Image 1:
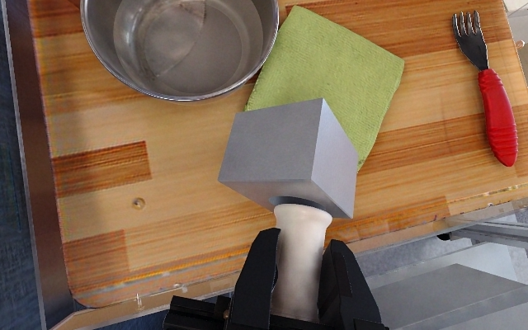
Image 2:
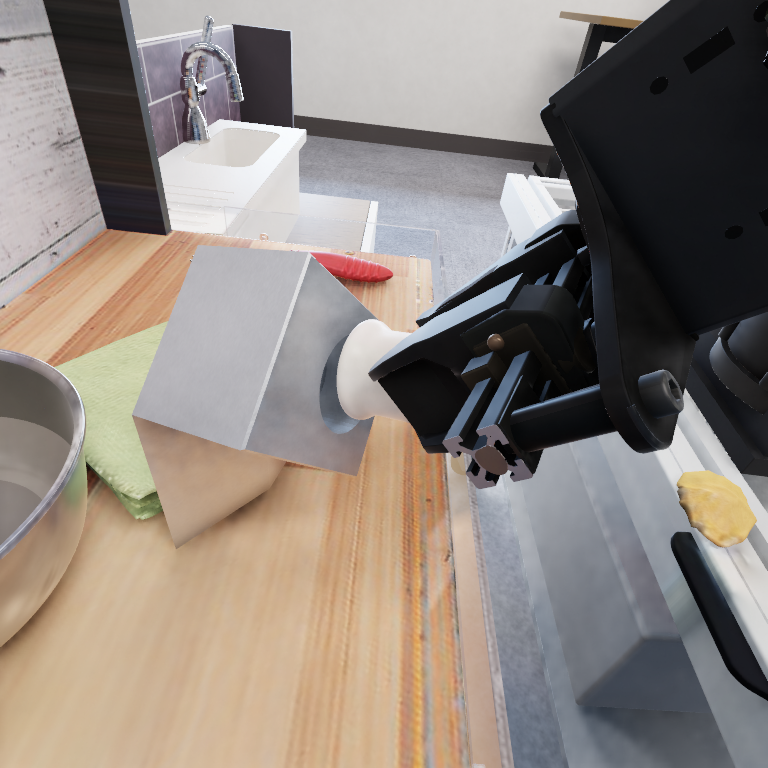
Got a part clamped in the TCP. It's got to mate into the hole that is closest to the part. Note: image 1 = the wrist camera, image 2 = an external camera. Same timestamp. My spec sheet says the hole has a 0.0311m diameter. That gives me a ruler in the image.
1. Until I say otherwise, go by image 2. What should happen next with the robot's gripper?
Shift the part 0.53 cm toward the bottom of the picture. Then guide it straight in.
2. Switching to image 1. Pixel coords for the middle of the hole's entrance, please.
x=296, y=205
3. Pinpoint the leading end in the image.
x=302, y=211
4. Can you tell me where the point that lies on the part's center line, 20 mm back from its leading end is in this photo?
x=297, y=250
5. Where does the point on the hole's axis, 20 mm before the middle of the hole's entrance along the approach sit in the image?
x=290, y=242
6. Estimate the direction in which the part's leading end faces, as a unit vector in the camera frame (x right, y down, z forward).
[0.20, -0.91, 0.36]
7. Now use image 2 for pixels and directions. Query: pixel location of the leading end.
x=363, y=369
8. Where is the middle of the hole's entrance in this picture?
x=349, y=384
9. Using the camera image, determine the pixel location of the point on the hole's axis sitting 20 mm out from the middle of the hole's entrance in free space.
x=408, y=396
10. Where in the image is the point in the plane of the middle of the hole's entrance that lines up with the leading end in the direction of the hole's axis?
x=352, y=367
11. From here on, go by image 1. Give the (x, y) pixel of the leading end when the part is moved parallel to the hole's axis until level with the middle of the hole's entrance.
x=304, y=204
